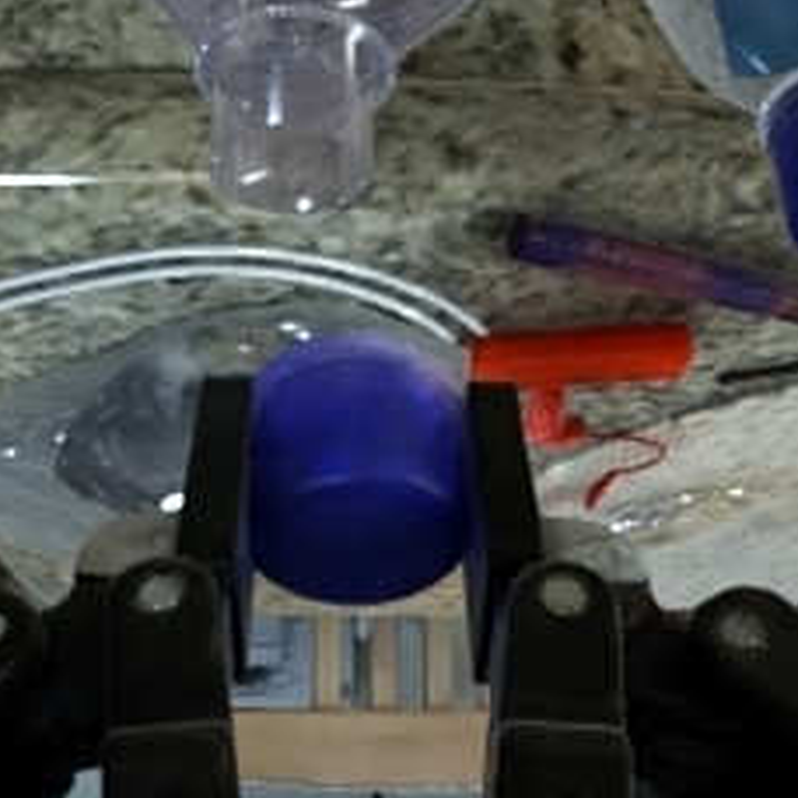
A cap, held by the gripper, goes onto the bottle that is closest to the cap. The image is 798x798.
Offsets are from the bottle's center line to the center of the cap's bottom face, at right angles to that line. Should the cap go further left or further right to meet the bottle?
left

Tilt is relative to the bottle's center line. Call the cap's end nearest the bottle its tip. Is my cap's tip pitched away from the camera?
Yes.

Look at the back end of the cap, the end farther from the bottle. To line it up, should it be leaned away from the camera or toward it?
Away
